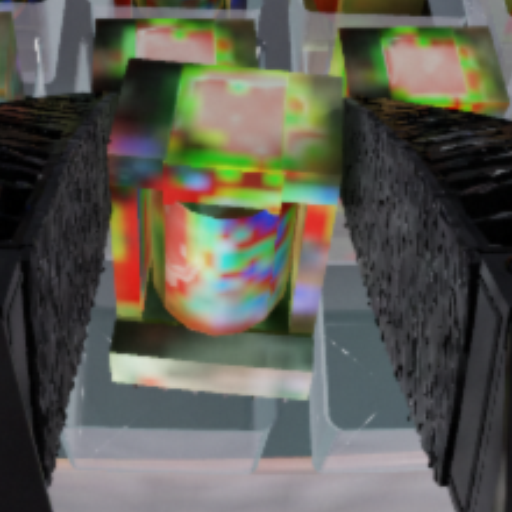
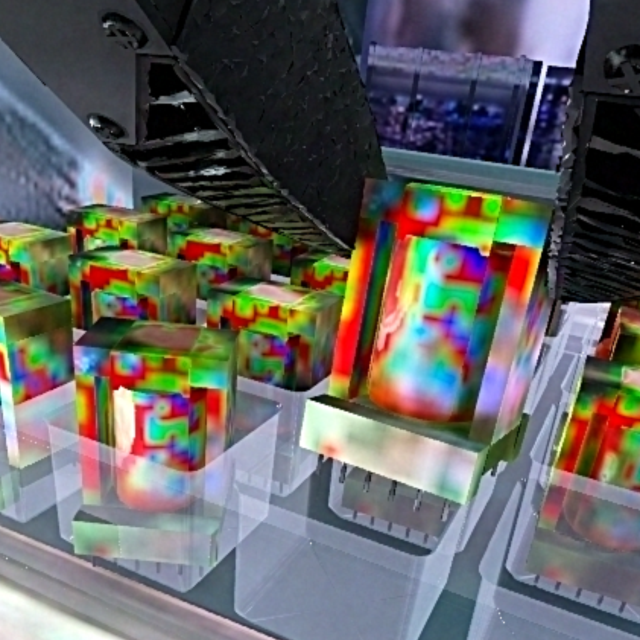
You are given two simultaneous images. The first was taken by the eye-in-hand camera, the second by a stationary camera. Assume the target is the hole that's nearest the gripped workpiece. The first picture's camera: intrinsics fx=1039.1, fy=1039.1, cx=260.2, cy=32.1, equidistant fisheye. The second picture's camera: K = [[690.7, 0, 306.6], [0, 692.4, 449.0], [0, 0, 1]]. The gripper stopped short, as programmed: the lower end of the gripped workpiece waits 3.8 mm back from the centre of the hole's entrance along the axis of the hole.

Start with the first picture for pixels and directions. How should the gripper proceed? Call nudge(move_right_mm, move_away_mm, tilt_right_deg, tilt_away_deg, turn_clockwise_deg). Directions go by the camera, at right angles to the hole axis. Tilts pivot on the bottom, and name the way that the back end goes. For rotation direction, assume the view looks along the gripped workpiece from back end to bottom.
nudge(-9.5, 0.4, 1, -9, -6)
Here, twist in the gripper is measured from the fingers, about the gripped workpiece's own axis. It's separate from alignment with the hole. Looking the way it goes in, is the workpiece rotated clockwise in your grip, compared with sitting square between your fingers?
Yes
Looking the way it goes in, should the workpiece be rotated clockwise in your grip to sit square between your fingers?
No
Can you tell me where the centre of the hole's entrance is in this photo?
[164, 325]
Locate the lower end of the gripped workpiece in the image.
[217, 321]
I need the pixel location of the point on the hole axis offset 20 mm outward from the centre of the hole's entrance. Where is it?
[164, 274]
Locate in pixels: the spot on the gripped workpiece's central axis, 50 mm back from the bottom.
[229, 124]
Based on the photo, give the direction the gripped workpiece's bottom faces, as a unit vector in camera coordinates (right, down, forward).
[-0.06, 0.76, 0.64]
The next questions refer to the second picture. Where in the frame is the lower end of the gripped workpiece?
[409, 474]
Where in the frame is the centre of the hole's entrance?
[364, 475]
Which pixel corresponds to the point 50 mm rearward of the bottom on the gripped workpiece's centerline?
[469, 208]
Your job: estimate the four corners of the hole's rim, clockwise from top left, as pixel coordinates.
[227, 487], [317, 414], [484, 464], [428, 560]
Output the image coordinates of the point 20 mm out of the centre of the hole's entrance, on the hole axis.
[378, 385]
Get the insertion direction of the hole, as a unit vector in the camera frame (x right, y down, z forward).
[-0.10, 0.87, 0.47]
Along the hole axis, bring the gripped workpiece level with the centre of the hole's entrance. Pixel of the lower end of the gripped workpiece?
[406, 491]
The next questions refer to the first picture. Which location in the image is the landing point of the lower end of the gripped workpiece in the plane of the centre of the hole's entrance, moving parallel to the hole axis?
[216, 330]
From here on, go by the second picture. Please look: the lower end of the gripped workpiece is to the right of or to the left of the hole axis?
Right
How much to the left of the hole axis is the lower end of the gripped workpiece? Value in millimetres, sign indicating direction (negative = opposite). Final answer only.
-8.9
